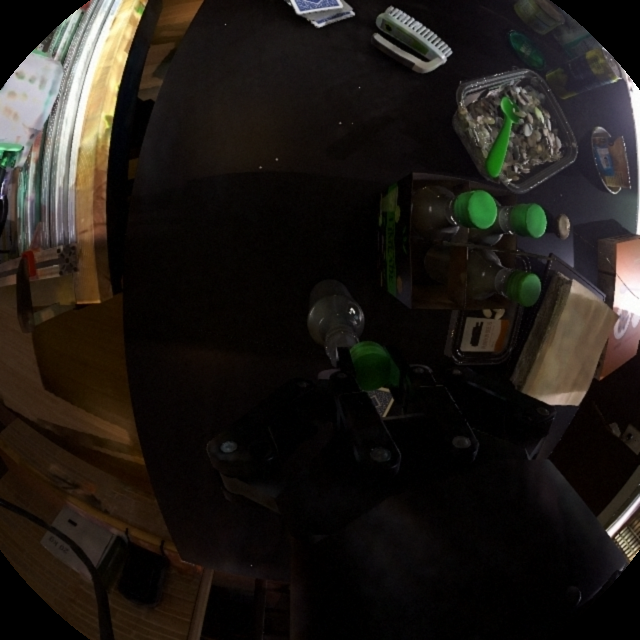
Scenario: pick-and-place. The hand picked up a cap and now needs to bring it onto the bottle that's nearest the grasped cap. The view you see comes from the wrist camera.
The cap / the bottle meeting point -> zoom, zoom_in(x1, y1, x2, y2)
zoom_in(280, 310, 410, 440)
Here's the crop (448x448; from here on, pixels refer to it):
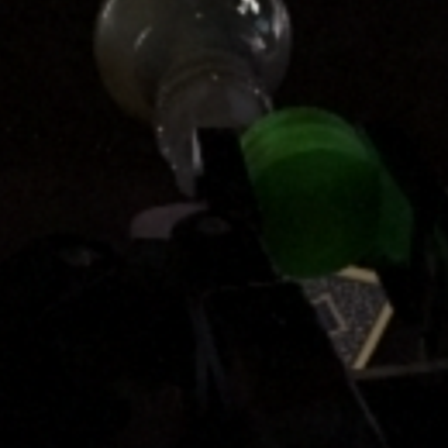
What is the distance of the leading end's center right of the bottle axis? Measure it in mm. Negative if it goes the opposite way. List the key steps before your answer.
Leading end at (296, 170), bottle at (224, 160)
Gap along the axis ≈ 7.6 mm
Pushed straight on, it lands at (289, 152)
Its miss has a component of 64.4 px right
Scale that way ≈ 5.35 px/mm
Offset = 64.4 / 5.35 = 12.0 mm
Final answer: +12.0
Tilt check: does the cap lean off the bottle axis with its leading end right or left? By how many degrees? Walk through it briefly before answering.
Leading end at (296, 170)
10 mm back along its center line: (306, 196)
If it were straight, that would be at (307, 196)
The difference has a component of 0.3 px left
At about 5.86 px/mm, that's 0.3 / 5.86 = 0.1 mm
Its rear end leans asin(0.1 / 10) = 1° that way, so its leading end points right
Final answer: Right, 1 degree
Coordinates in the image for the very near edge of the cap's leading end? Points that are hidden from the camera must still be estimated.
(277, 110)
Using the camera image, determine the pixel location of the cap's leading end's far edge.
(314, 226)
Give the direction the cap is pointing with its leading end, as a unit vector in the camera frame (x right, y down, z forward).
[-0.02, -0.31, 0.95]
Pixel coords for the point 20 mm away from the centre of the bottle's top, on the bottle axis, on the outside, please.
(237, 212)
